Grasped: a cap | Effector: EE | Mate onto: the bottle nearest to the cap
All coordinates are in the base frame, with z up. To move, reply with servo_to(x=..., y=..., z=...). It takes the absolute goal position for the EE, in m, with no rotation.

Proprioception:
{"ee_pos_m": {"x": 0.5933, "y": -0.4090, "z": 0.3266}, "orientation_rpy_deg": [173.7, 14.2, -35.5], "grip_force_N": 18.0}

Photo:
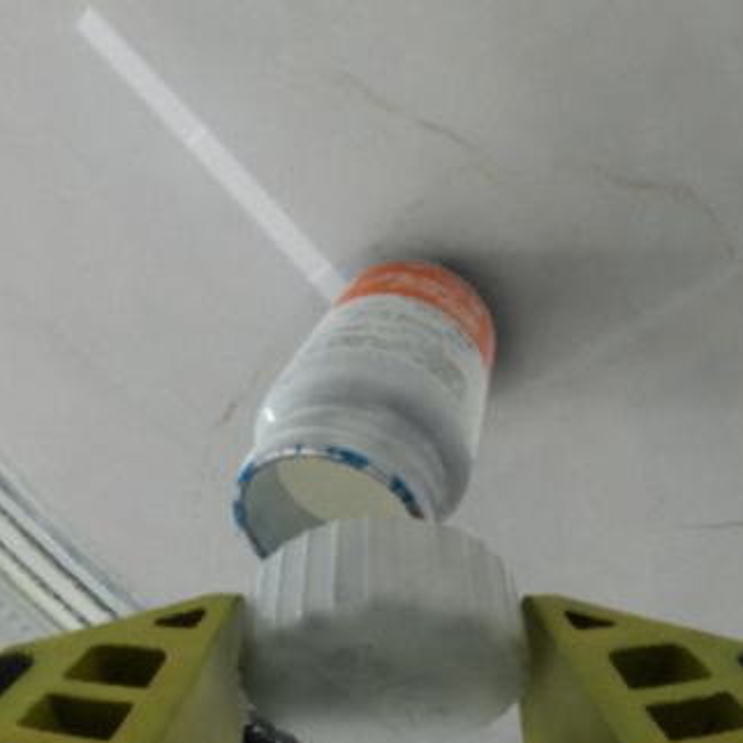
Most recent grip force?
18.0 N
